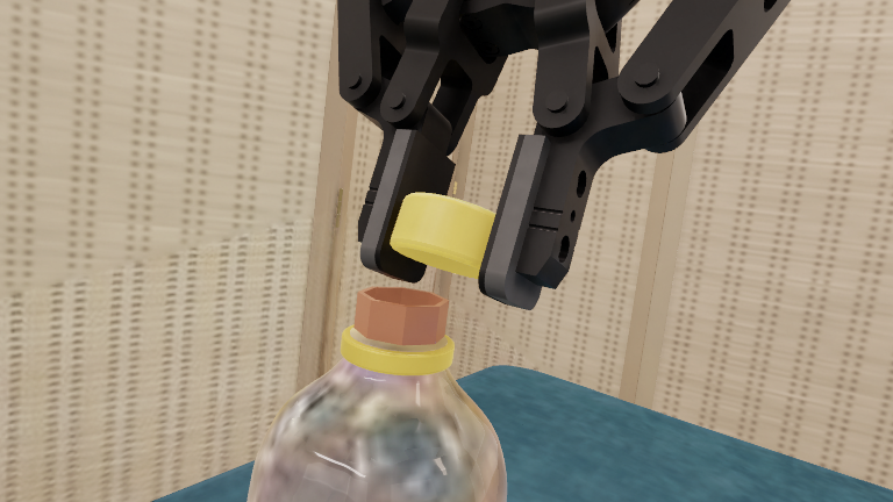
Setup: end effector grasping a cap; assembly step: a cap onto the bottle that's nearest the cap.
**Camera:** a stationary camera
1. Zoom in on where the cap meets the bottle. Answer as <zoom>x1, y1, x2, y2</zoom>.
<zoom>230, 110, 550, 430</zoom>
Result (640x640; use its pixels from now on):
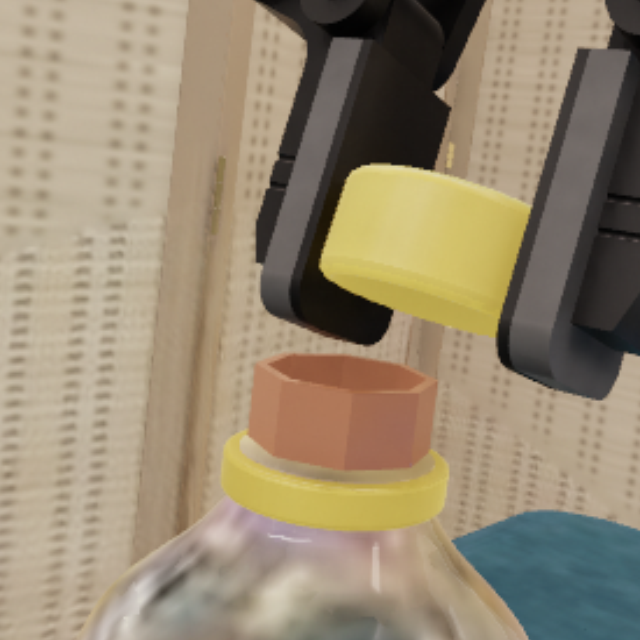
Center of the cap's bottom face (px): (428, 308)
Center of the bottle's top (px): (347, 371)
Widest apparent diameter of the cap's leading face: 235 px
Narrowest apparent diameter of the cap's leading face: 29 px
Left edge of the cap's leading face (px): (316, 272)
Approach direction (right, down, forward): [-0.12, 0.99, 0.11]
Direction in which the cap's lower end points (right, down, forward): [-0.30, 0.94, -0.15]
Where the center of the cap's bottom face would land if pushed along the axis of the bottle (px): (418, 391)
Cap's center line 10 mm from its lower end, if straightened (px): (438, 228)

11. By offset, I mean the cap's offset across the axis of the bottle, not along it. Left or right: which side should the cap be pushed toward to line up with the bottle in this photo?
left

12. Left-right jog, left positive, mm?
9.3 mm

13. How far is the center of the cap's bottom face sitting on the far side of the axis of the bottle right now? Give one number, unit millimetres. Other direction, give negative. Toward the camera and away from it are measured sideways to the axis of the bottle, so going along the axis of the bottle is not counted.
-6.8

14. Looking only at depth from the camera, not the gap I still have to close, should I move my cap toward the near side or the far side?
Toward the far side.

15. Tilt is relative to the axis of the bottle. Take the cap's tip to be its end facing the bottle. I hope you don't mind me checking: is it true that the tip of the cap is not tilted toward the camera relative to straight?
No

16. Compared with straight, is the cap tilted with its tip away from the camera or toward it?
It's tilted with its tip toward the camera.

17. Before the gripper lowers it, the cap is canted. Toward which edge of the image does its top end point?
Right
